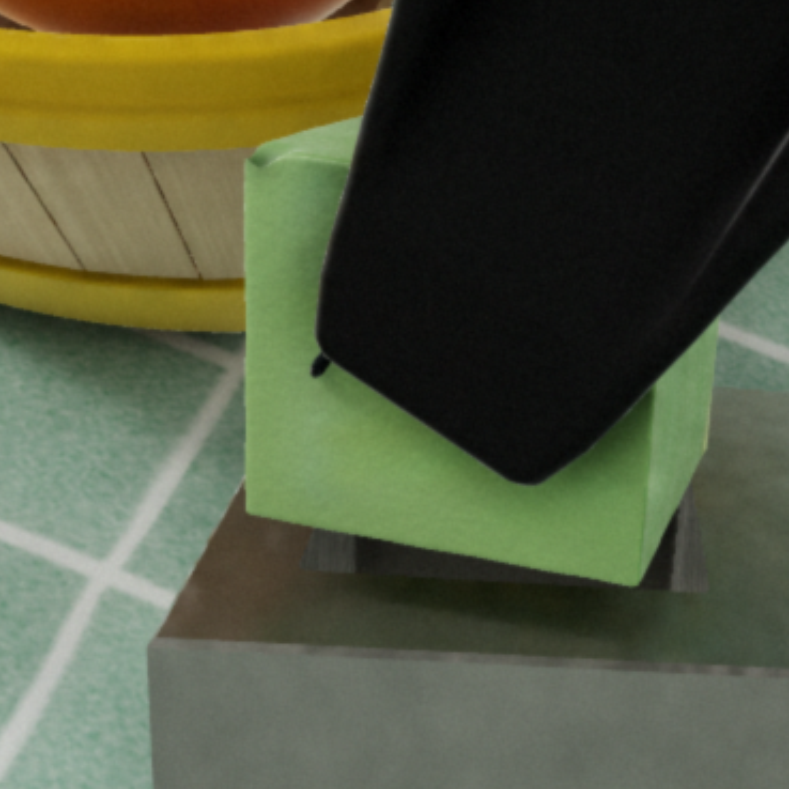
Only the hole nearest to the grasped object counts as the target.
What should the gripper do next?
Roll the grasped object 14° anticlockwise, as seen from its back end. Shift the grasped object 2 mm to the right and 10 mm away from the viewer. Then guide it straight in.
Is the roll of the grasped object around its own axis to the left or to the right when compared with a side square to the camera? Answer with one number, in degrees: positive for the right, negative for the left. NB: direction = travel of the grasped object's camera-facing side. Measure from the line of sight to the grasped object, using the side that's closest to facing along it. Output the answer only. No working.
-15
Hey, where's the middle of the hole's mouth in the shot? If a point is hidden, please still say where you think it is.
[517, 499]
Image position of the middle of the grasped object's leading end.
[499, 485]
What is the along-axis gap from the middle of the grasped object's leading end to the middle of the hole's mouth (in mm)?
6 mm
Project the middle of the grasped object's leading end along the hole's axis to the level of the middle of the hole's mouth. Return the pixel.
[496, 541]
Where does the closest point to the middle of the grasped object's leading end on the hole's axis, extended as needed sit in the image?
[520, 447]
